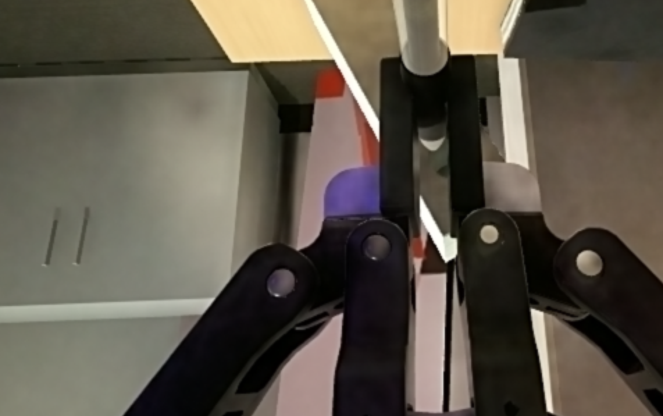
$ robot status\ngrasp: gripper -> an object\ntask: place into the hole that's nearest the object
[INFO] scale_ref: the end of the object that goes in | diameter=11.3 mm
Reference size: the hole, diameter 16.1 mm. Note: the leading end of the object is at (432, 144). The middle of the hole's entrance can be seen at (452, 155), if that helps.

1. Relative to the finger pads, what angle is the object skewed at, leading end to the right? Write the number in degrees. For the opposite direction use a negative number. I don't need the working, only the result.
0
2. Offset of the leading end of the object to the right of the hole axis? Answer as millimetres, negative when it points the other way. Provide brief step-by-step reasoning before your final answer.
Leading end at (432, 144), hole at (452, 155)
Gap along the axis ≈ 25.0 mm
Pushed straight in, it lands at (435, 170)
Its miss has a component of 17.8 px to the left
Scale that way ≈ 3.01 px/mm
Offset = 17.8 / 3.01 = 5.9 mm
So: -5.9
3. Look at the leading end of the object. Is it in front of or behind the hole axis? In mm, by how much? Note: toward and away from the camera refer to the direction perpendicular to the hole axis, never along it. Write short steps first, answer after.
Leading end at (432, 144), hole at (452, 155)
Gap along the axis ≈ 25.0 mm
Pushed straight in, it lands at (435, 170)
Its miss has a component of 14.2 px toward the viewer
Scale that way ≈ 2.87 px/mm
Offset = 14.2 / 2.87 = 4.9 mm
So: in front, 4.9 mm
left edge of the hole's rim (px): (428, 156)
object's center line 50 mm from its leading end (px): (425, 66)
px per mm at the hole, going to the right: 3.0
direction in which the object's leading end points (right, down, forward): [0.02, 0.38, 0.93]
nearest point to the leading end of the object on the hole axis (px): (451, 128)
